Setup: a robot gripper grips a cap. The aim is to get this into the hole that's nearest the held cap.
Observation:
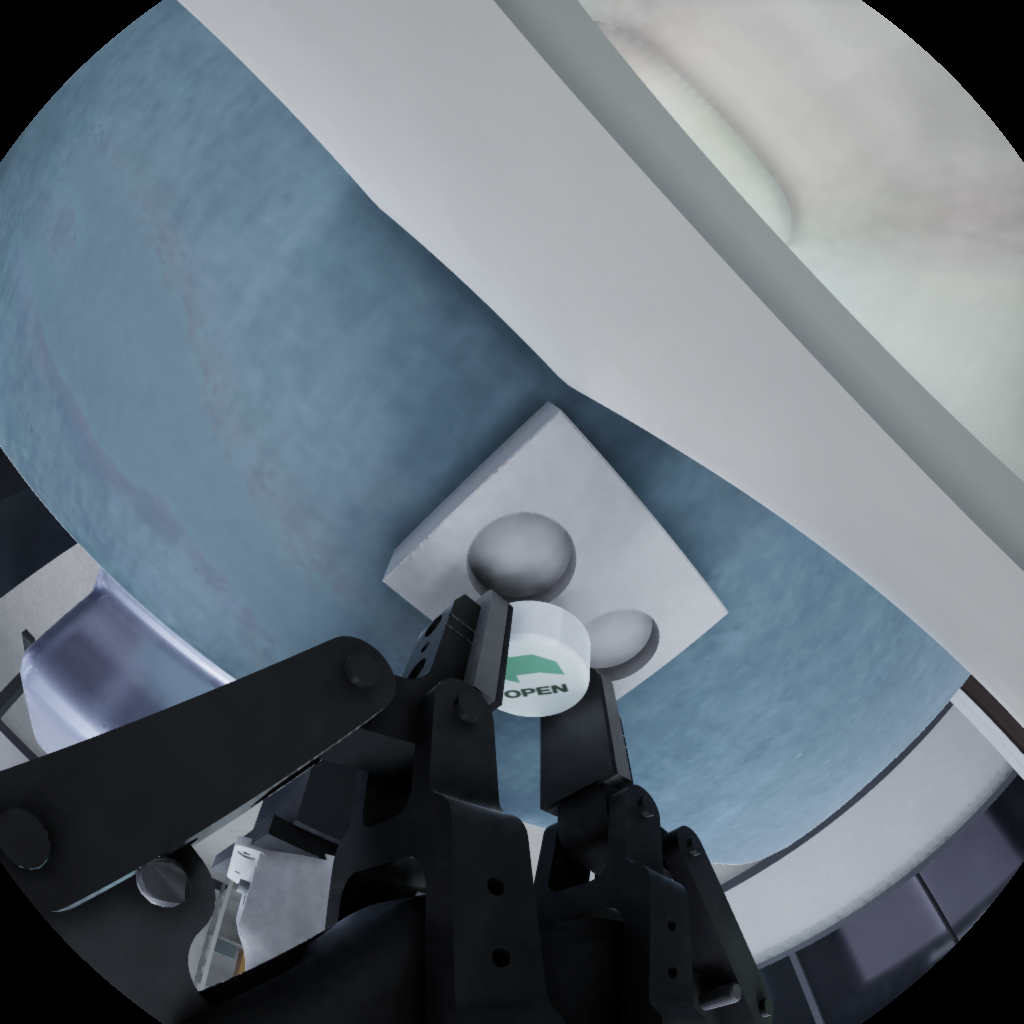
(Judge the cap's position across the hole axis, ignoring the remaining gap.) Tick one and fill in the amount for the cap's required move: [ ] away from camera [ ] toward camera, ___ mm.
Toward camera, 12.0 mm

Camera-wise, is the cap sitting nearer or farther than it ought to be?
farther

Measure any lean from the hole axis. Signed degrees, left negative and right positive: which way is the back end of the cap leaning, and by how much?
-13°

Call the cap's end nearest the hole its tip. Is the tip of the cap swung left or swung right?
It's swung right.

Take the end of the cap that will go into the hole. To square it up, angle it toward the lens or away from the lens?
Away from the lens

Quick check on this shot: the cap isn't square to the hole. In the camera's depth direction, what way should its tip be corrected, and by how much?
Away from the camera, 2°

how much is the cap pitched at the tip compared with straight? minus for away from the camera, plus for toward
+2°
